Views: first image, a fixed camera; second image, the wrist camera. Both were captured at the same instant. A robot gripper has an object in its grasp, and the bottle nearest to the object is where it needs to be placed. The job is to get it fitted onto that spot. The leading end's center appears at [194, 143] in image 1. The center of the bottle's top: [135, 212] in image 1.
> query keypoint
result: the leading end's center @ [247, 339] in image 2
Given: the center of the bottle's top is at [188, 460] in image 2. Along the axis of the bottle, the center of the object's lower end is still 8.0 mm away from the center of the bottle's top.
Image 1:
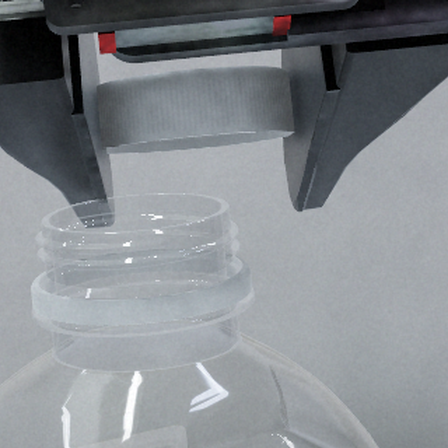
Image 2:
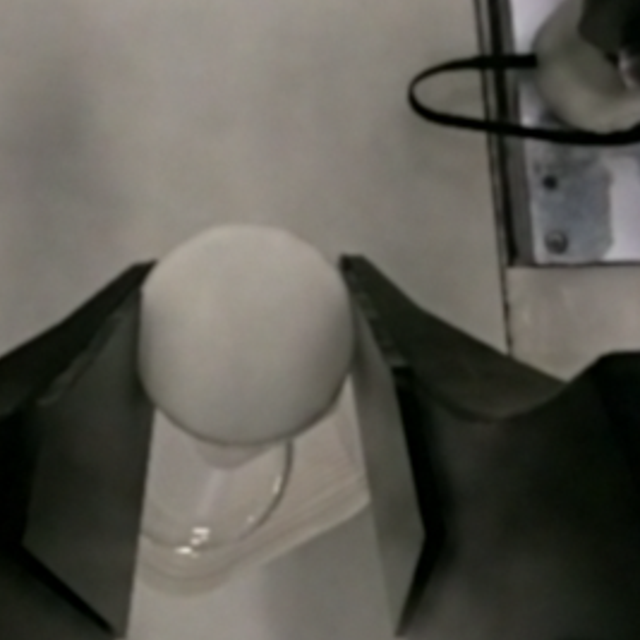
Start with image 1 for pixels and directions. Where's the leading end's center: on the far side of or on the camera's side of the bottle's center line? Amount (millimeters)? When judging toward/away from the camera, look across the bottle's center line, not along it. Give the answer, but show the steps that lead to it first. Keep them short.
Image 1: leading end at [194, 143], bottle at [135, 212]
Image 2: leading end at [247, 339], bottle at [188, 460]
Let g be the gap along the axis, d the offset away from image 1's camera, and s the offset to the right in image 1
s ≈ 12.4 mm
In image 1 it looks 12.3 mm out along the axis: 0.98 g + 0.2 d = 12.3
In image 2 it looks -23.1 mm out along the axis: 0.23 g - 0.8 d - 0.55 s = -23.1
Solving: g = 7.9 mm, d = 22.6 mm
Answer: far side, 22.6 mm
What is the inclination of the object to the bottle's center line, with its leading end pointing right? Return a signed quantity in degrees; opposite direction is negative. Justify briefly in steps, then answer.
Leading end at [194, 143]
10 mm back along its center line: [190, 91]
If it were straight, that would be at [190, 91]
The difference has a component of 0.4 px left
At about 5.18 px/mm, that's 0.4 / 5.18 = 0.1 mm
Its tail end leans asin(0.1 / 10) = 1° that way, so its leading end points right
Answer: 1
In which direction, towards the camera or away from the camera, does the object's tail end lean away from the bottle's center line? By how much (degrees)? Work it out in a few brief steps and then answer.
If it were straight, the object would be seen about 80° from end-on
It's seen about 94° from end-on
Its tail end leans 94 - 80 = 14° away from the camera, so its leading end points towards the camera
Answer: away, 14°
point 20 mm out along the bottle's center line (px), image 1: [125, 104]
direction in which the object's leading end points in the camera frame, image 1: [0.09, 1.00, -0.01]
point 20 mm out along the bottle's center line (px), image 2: [172, 485]
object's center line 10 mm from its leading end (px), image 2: [243, 328]
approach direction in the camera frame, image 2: [0.02, 0.17, 0.98]
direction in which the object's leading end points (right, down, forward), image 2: [0.04, 0.39, 0.92]
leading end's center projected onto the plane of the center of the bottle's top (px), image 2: [249, 337]
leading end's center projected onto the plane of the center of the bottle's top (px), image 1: [198, 183]
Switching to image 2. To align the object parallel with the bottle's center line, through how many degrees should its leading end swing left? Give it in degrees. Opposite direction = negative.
1
